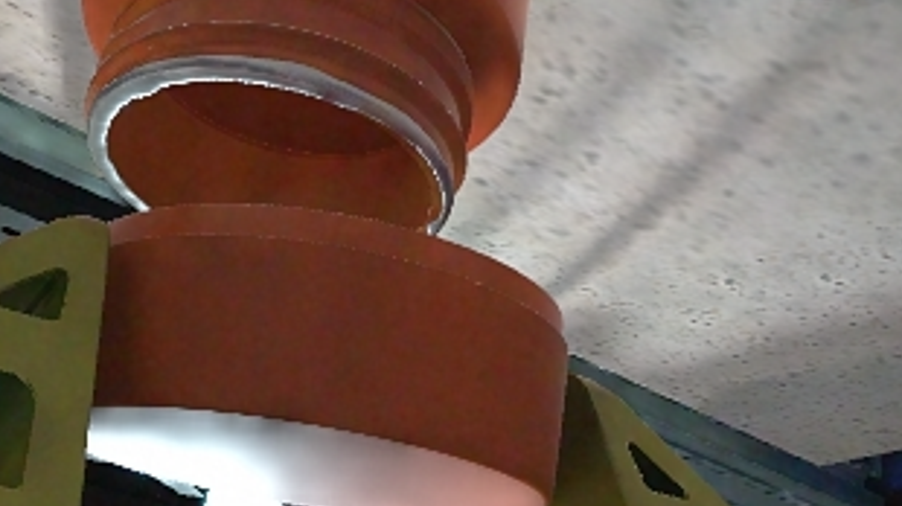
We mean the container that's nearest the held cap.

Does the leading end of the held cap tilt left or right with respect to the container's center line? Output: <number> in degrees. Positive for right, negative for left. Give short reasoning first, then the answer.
Leading end at (323, 298)
10 mm back along its center line: (308, 391)
If it were straight, that would be at (305, 387)
The difference has a component of 4.3 px right
At about 9.86 px/mm, that's 4.3 / 9.86 = 0.4 mm
Its tail end leans asin(0.4 / 10) = 2° that way, so its leading end points left
Answer: -2

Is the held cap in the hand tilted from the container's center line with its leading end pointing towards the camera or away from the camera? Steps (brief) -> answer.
If it were straight, the held cap would be seen about 65° from end-on
It's seen about 73° from end-on
Its tail end leans 73 - 65 = 8° away from the camera, so its leading end points towards the camera
Answer: towards
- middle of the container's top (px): (267, 181)
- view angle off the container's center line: 60°
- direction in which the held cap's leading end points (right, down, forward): [0.15, -0.91, 0.39]
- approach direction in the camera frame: [0.17, -0.84, 0.51]
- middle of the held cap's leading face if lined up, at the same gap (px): (242, 279)
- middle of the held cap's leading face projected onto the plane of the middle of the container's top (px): (344, 200)
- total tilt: 8°
